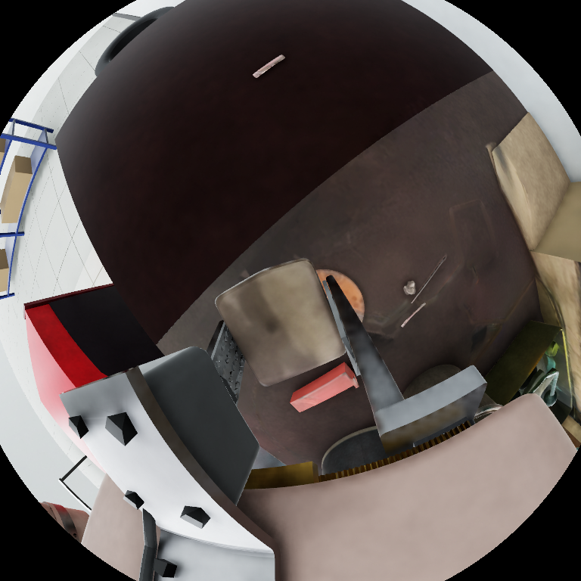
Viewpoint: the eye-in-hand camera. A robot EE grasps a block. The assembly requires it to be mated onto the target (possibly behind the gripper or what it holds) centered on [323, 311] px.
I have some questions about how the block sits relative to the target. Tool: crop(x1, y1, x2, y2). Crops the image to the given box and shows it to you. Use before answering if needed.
crop(190, 180, 420, 410)
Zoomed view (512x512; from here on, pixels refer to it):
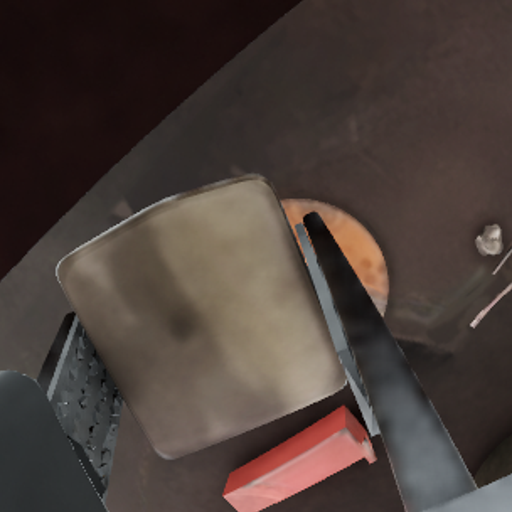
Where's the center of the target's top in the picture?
x=296, y=291
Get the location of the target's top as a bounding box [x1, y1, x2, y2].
[204, 198, 387, 376]
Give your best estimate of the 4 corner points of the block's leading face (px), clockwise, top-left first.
x=61, y=250, x=255, y=154, x=353, y=369, x=165, y=440
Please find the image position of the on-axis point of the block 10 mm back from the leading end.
x=200, y=324
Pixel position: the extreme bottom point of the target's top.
x=293, y=376
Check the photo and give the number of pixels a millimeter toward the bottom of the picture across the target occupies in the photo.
2.0
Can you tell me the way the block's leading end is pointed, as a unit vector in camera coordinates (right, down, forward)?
[0.11, -0.18, 0.98]
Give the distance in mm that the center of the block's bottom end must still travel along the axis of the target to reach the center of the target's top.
Can't tell exactly at this size: probably 101 to 127 mm. A closer look would settle it.
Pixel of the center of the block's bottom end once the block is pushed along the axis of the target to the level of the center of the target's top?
x=241, y=240
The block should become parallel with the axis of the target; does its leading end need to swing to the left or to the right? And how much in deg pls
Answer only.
0°
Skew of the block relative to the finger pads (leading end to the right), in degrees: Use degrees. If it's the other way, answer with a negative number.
0
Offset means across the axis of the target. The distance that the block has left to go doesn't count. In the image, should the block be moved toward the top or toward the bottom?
Bottom
